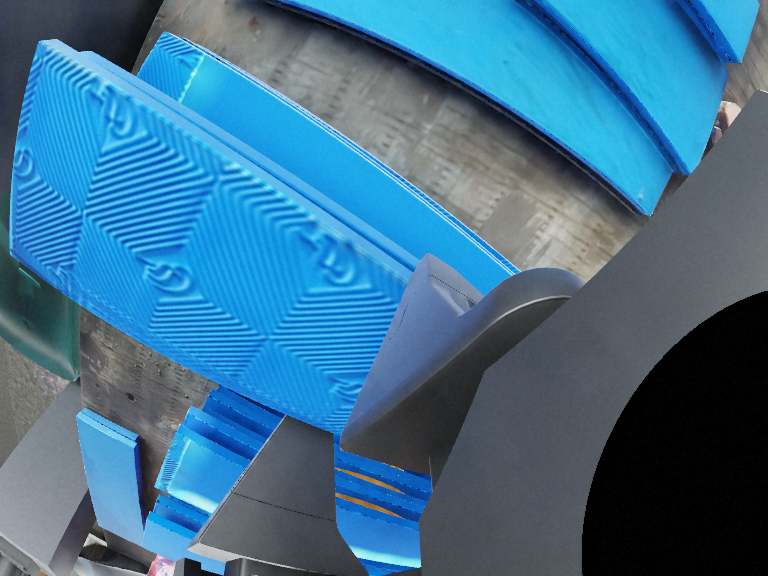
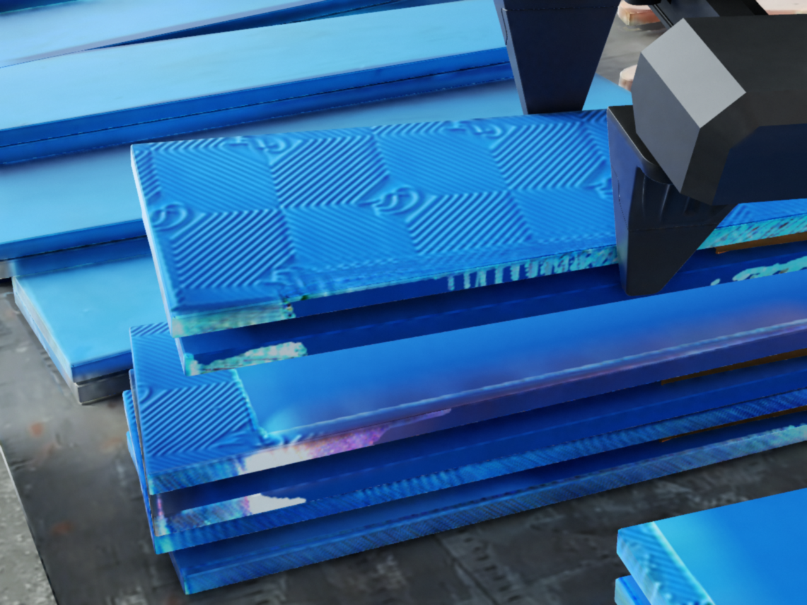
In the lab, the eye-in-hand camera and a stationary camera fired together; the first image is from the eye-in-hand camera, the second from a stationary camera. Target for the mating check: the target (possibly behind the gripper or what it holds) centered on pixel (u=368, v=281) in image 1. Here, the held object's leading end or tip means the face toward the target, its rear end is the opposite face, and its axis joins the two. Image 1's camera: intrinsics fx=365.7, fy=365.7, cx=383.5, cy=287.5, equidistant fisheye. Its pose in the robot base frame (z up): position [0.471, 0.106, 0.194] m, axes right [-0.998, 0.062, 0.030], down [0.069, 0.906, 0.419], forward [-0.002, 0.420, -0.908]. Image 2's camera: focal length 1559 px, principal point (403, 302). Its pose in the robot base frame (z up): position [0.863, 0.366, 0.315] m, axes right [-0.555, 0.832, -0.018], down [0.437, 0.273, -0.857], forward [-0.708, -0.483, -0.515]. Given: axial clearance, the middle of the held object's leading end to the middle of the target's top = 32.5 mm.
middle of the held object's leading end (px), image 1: (383, 345)
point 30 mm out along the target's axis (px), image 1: (367, 314)
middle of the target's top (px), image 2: (575, 323)
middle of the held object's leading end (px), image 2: (622, 238)
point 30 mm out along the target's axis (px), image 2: (579, 242)
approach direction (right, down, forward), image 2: [0.02, 0.86, 0.52]
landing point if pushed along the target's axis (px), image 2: (616, 326)
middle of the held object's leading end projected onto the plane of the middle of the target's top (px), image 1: (381, 305)

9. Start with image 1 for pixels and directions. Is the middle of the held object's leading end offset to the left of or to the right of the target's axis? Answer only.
right

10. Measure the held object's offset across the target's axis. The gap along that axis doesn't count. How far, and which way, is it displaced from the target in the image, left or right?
5.6 mm right

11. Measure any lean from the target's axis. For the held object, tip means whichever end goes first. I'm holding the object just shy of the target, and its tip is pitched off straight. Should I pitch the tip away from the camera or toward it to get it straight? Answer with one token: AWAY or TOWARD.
AWAY

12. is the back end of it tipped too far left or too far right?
left

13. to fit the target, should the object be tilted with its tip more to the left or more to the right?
left

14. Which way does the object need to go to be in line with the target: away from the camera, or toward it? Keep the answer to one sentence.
It needs to go toward the camera.

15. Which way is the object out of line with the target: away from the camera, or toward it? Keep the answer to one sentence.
It is out of line away from the camera.

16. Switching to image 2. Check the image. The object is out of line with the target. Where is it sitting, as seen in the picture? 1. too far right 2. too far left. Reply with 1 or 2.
1

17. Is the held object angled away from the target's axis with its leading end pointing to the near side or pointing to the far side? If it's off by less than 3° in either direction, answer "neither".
far side

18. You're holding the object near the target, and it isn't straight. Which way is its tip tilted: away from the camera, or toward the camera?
away
